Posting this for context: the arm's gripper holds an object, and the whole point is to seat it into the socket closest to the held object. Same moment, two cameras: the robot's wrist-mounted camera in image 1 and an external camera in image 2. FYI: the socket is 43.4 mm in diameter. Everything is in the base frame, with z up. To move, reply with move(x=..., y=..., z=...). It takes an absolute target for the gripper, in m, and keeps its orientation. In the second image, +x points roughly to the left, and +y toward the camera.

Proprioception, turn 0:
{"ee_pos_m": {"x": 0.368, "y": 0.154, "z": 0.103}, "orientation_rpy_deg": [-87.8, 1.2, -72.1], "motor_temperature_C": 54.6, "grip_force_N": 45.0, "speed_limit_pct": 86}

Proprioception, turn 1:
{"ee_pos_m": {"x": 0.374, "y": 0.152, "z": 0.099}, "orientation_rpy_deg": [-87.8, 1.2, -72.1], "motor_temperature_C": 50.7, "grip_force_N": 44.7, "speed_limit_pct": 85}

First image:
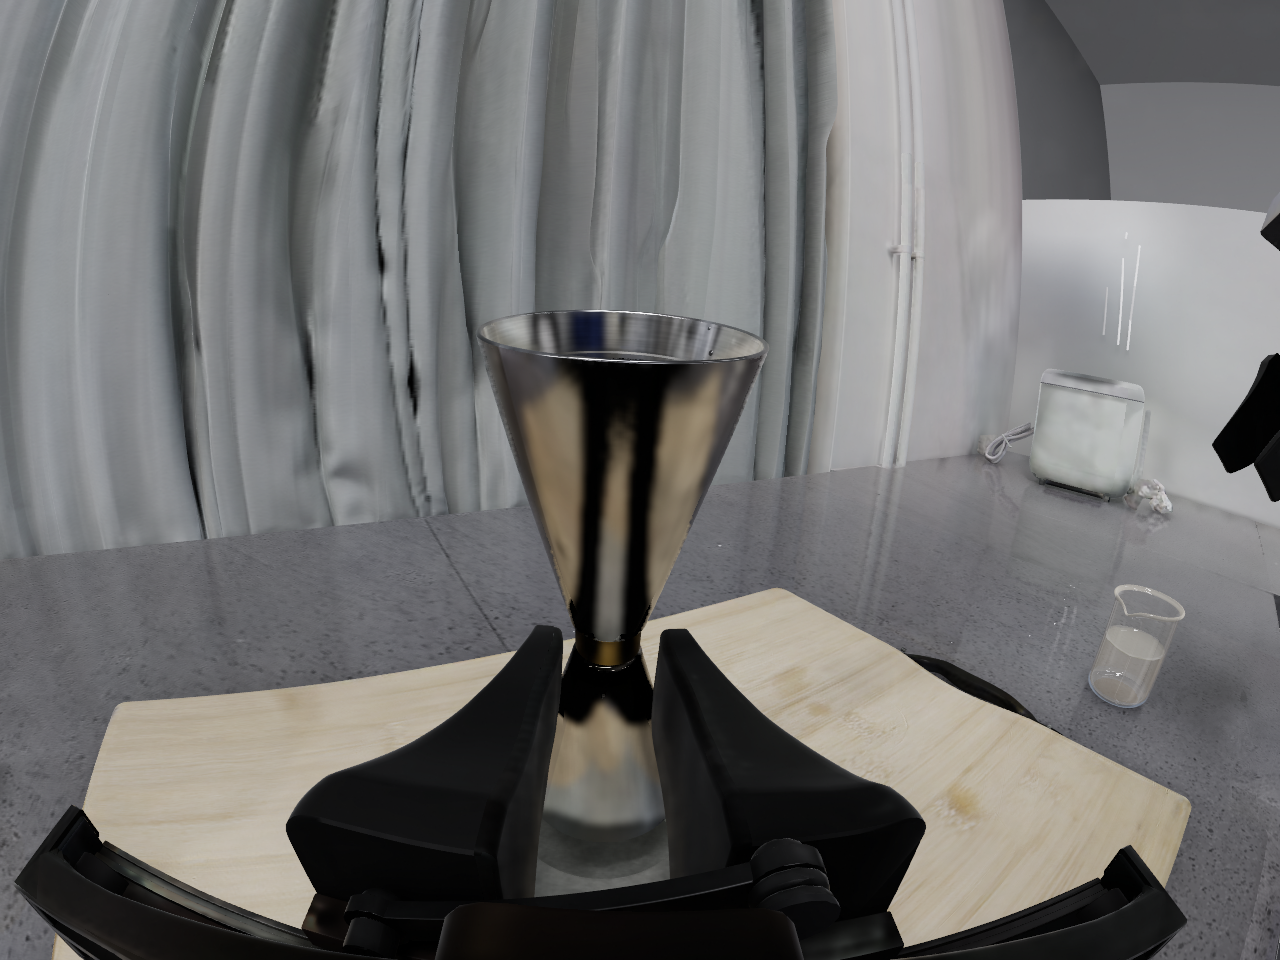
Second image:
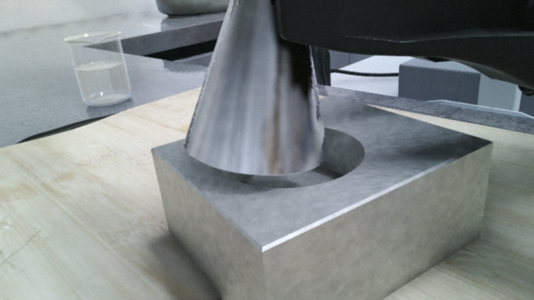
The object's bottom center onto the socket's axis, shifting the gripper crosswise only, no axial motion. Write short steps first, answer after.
Now at {"x": 0.374, "y": 0.152, "z": 0.099}
Move by {"x": -0.010, "y": -0.003, "z": 0.000}
x: 0.374 - 0.010 = 0.364
y: 0.152 - 0.003 = 0.149
z: 0.099 + 0.000 = 0.099
Final answer: move(x=0.364, y=0.149, z=0.099)
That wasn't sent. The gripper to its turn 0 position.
move(x=0.368, y=0.154, z=0.103)
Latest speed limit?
85%
